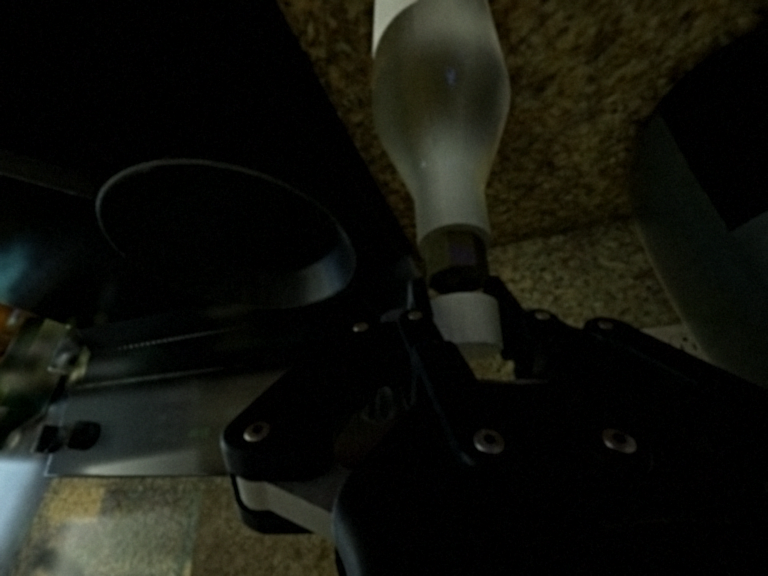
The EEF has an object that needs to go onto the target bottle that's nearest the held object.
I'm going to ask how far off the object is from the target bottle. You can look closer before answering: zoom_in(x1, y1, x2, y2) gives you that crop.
zoom_in(370, 240, 540, 410)
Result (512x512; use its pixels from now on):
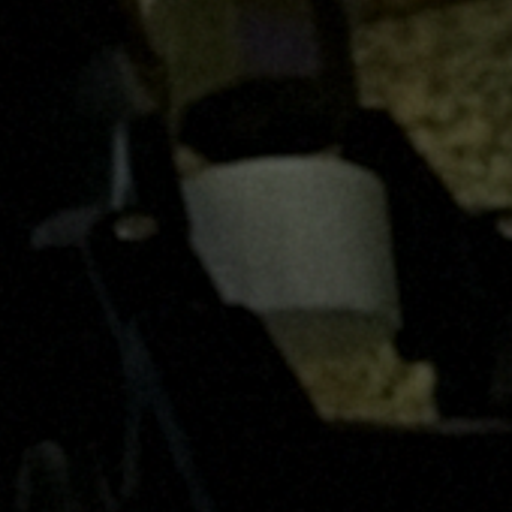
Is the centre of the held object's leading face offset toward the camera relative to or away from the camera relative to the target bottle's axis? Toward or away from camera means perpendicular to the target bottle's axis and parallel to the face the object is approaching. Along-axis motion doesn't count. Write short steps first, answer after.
Leading end at [269, 204], target bottle at [265, 124]
Gap along the axis ≈ 6.3 mm
Pushed straight on, it lands at [265, 164]
Its miss has a component of 40.1 px away from the camera
Scale that way ≈ 3.54 px/mm
Offset = 40.1 / 3.54 = 11.3 mm
Answer: away
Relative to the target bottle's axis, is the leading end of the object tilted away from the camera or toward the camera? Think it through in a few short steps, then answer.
If it were straight, the object would be seen about 64° from end-on
It's seen about 68° from end-on
Its rear end leans 68 - 64 = 4° away from the camera, so its leading end points toward the camera
Answer: toward
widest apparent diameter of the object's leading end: 224 px
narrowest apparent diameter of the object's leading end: 82 px
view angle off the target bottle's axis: 60 degrees
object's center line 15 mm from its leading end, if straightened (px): [280, 305]
